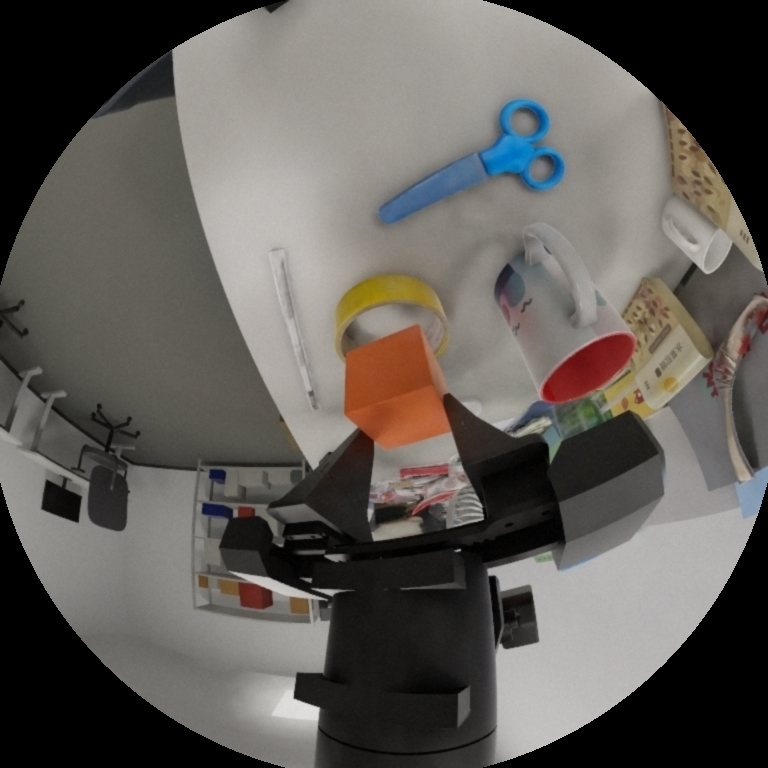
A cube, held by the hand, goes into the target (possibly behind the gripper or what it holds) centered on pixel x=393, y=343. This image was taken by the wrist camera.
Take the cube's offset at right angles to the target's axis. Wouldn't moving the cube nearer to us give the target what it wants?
No

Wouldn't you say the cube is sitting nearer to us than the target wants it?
Yes

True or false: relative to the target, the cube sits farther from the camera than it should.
False

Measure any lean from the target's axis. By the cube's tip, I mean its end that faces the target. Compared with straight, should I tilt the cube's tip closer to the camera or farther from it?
Closer to the camera.

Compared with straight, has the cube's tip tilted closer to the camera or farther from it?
Farther from the camera.

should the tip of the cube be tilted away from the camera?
no
